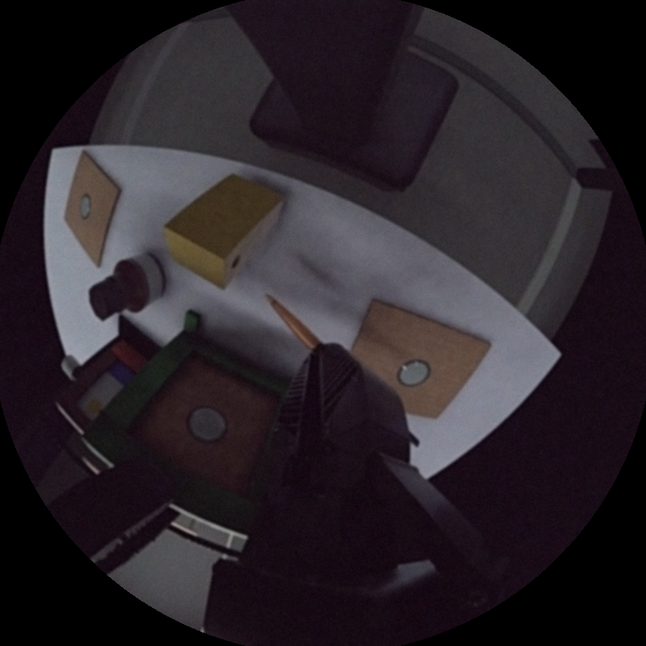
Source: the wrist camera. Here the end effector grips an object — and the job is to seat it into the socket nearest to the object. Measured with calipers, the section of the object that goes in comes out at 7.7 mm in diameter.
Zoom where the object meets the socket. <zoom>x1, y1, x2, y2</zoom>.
<zoom>210, 210, 340, 340</zoom>
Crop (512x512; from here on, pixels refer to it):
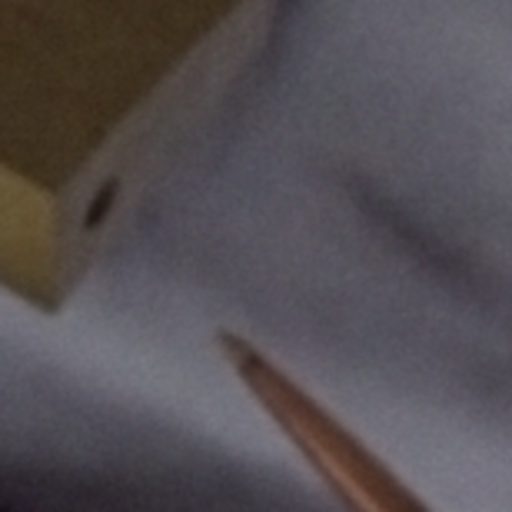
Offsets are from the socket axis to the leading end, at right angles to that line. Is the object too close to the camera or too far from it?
Too far
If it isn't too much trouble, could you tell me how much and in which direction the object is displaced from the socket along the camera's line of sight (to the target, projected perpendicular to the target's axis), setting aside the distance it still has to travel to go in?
6.7 mm away from the camera
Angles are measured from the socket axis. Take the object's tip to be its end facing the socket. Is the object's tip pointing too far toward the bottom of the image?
No
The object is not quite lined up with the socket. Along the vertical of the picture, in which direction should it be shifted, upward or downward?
Upward
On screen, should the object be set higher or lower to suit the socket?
higher
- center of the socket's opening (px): [101, 203]
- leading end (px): [217, 330]
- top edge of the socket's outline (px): [117, 176]
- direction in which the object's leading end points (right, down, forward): [-0.69, -0.71, -0.13]
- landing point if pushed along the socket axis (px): [87, 257]
